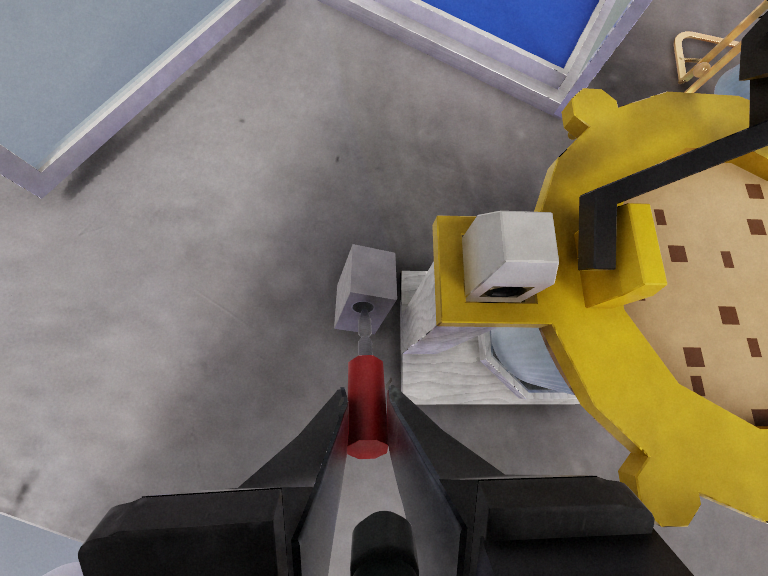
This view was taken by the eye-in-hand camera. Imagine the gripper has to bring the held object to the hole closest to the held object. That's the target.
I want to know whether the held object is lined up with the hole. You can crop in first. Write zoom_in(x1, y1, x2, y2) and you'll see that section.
zoom_in(320, 280, 420, 380)
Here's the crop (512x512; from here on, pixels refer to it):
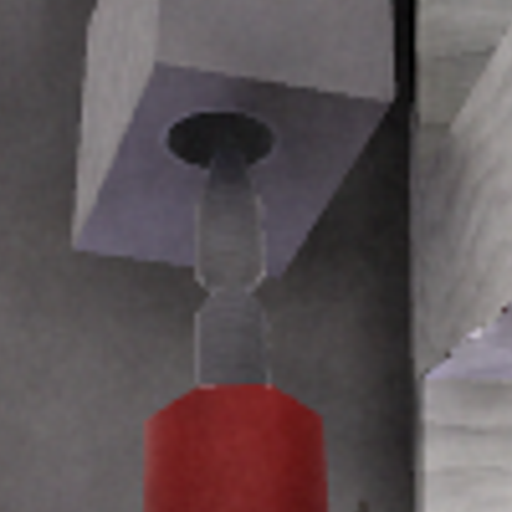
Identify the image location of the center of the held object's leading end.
[227, 155]
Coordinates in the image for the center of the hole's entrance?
[220, 140]
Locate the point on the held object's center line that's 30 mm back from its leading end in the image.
[233, 415]
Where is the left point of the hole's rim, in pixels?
[166, 139]
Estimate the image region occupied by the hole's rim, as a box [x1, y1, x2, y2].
[166, 111, 274, 169]
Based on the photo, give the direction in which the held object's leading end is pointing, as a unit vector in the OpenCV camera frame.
[-0.06, -0.66, 0.75]
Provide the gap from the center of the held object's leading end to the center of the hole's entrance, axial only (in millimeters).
1.7 mm
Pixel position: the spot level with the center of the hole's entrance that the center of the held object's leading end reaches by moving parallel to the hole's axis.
[228, 140]
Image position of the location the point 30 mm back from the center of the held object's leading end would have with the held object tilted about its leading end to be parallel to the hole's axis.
[221, 459]
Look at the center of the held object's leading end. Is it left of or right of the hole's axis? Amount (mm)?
Right, 0.7 mm
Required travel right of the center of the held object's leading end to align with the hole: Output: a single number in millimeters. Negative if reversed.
-0.7
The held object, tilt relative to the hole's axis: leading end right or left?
Left
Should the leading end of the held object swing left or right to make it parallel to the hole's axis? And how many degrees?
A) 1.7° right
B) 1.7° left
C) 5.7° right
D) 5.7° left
A
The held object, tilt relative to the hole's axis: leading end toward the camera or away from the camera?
Away
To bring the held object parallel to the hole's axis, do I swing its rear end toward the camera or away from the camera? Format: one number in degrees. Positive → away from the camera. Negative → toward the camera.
13.5
